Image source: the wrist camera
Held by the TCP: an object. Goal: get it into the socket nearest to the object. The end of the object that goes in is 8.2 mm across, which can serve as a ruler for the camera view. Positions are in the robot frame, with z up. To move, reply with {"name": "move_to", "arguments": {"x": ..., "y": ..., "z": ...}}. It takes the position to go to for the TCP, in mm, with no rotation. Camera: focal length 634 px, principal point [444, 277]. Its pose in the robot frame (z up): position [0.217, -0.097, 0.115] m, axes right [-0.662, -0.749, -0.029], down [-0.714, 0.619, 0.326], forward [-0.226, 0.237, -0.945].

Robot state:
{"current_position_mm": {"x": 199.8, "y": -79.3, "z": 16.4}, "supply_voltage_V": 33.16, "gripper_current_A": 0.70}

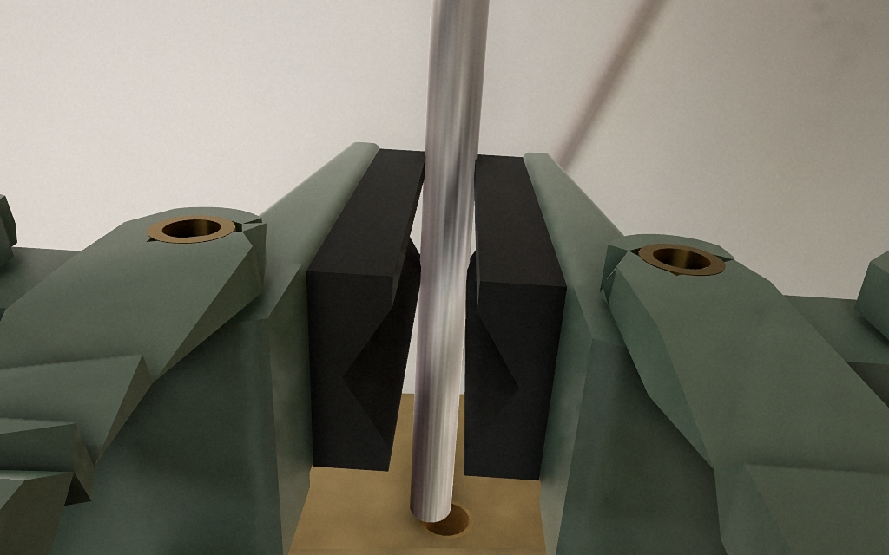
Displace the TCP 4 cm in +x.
{"name": "move_to", "arguments": {"x": 239.8, "y": -79.3, "z": 16.4}}
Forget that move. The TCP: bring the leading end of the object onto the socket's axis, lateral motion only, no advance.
{"name": "move_to", "arguments": {"x": 197.6, "y": -81.5, "z": 18.1}}
